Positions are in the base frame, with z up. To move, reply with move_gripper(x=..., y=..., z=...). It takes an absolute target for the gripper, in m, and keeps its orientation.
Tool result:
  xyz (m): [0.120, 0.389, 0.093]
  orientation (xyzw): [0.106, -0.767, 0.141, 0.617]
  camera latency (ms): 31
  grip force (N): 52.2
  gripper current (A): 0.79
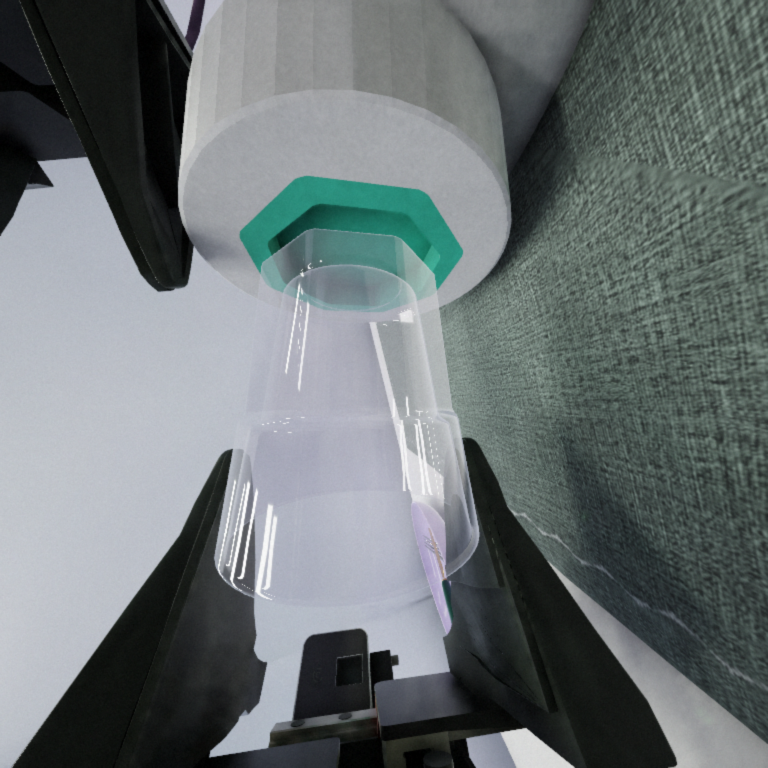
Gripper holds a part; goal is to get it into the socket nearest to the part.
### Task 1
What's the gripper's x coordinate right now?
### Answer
0.120 m

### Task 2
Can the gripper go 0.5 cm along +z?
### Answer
move_gripper(x=0.120, y=0.389, z=0.098)
